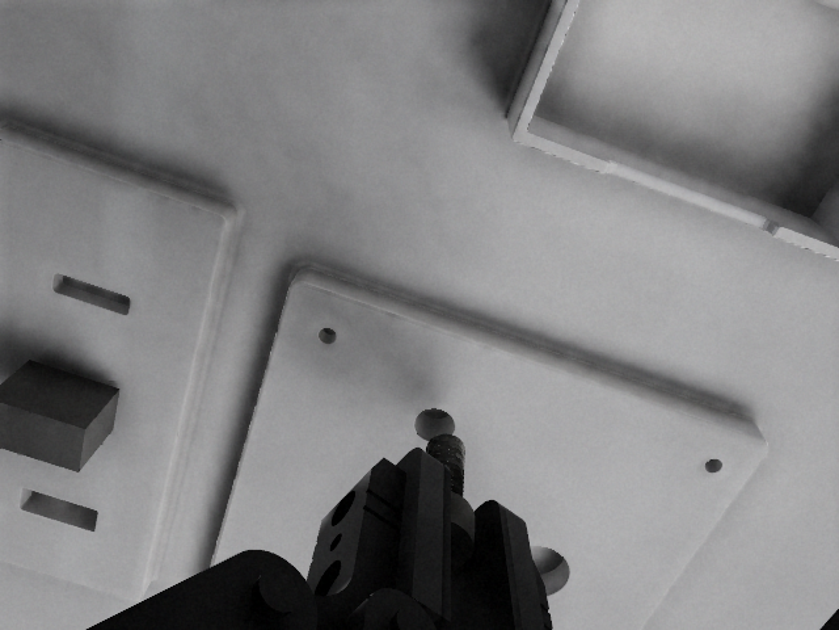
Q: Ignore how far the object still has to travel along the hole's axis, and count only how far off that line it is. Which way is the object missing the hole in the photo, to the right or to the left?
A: It's missing it to the right.
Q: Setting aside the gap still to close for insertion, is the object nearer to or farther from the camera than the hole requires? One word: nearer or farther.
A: nearer
